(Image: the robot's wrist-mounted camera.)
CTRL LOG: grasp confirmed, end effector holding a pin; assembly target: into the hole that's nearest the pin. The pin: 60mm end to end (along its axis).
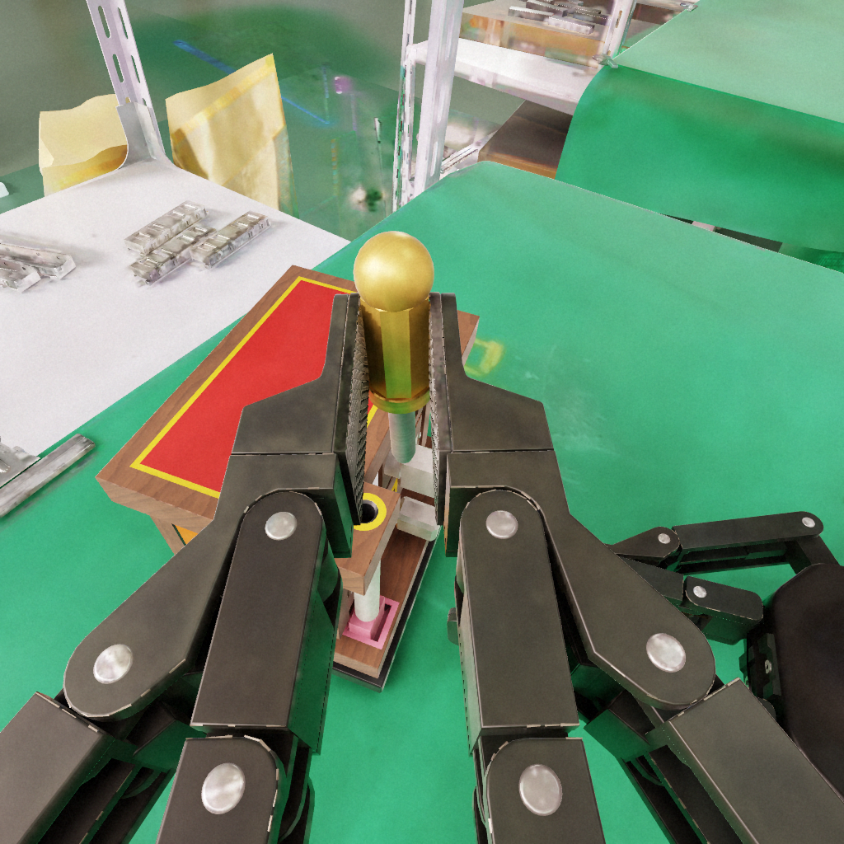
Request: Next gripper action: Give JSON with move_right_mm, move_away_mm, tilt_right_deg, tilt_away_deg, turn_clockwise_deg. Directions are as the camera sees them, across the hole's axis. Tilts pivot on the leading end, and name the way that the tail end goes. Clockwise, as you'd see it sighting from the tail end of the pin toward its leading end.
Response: {"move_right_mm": -10.3, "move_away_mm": 3.5, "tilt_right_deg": 5, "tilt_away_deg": 0, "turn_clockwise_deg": 0}
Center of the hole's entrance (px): (364, 511)
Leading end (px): (404, 457)
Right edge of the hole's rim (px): (376, 511)
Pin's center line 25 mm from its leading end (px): (400, 387)
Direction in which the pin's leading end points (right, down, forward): [0.01, 0.65, 0.76]
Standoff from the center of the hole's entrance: 33 mm
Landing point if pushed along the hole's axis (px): (398, 522)
